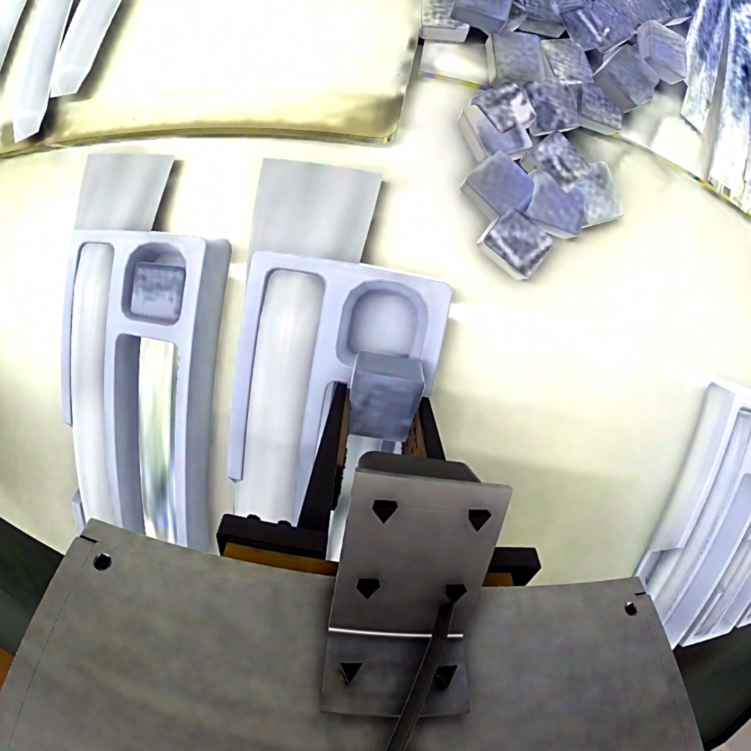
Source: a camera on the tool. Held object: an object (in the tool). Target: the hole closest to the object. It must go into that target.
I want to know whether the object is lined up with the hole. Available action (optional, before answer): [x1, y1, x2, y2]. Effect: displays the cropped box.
[180, 150, 520, 490]
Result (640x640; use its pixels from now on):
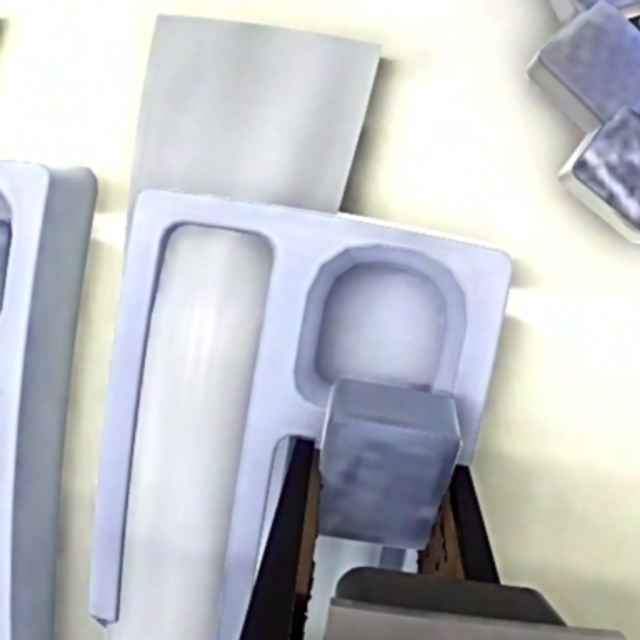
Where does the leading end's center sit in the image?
x=381, y=443
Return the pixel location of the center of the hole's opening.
x=381, y=341
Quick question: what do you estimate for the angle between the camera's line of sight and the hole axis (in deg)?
5
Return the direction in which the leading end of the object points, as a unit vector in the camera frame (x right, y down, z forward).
[0.01, -0.53, 0.85]
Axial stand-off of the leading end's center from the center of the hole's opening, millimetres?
Can't tell exactly from nearly end-on: roughly 3 to 21 mm. A side view would help.
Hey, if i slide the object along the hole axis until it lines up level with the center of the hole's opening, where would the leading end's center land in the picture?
x=381, y=436
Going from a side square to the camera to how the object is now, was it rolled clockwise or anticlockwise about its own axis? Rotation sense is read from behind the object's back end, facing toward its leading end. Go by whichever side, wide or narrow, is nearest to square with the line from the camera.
clockwise
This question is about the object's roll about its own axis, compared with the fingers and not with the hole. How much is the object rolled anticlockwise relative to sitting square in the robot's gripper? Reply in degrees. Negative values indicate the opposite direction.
0
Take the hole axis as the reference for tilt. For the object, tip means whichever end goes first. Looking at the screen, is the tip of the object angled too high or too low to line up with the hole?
Too high
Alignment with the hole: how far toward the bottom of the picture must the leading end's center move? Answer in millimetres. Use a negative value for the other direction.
-22.6
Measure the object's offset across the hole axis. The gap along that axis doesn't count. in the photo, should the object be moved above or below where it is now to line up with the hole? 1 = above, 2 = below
1
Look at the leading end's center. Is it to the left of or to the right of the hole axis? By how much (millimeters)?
0.0 mm
